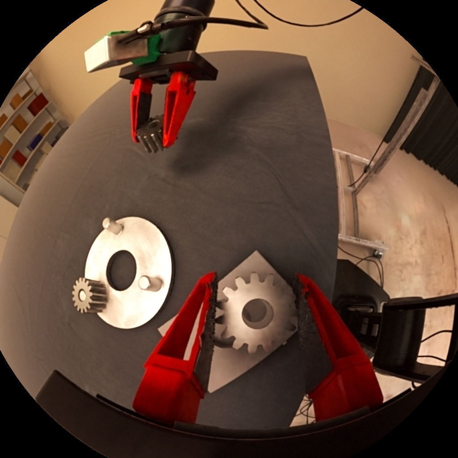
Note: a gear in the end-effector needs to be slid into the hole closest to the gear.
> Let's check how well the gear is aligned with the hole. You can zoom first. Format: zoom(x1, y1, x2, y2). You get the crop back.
zoom(170, 180, 370, 380)
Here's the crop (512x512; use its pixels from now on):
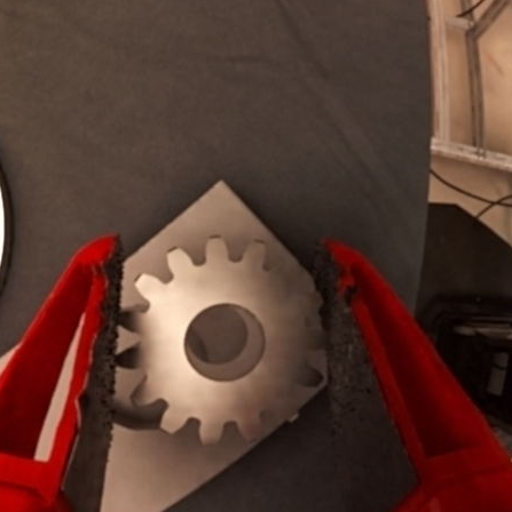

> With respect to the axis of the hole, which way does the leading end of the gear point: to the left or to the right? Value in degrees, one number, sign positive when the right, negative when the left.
-1

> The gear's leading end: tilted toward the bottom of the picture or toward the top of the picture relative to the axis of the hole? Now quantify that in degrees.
down, 1°

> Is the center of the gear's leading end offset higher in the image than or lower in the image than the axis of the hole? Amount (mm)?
higher, 15 mm

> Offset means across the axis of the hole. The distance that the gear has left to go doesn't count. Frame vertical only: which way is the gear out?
Toward the top

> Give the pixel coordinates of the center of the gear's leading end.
x=217, y=335

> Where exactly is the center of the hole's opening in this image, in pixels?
x=141, y=368

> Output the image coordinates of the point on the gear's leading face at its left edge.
x=130, y=335

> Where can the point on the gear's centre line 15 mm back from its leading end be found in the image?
x=221, y=339

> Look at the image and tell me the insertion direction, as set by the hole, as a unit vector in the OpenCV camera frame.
[0.10, 0.37, 0.92]

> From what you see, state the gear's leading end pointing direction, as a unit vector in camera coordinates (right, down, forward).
[0.09, 0.39, 0.92]

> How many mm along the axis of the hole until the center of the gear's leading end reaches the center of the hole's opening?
Can't tell exactly from nearly end-on: about 32 to 49 mm. A side view would help.

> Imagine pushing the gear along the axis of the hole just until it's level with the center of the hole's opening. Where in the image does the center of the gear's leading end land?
x=212, y=325

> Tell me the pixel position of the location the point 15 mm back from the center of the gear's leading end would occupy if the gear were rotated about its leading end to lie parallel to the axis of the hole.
x=220, y=340
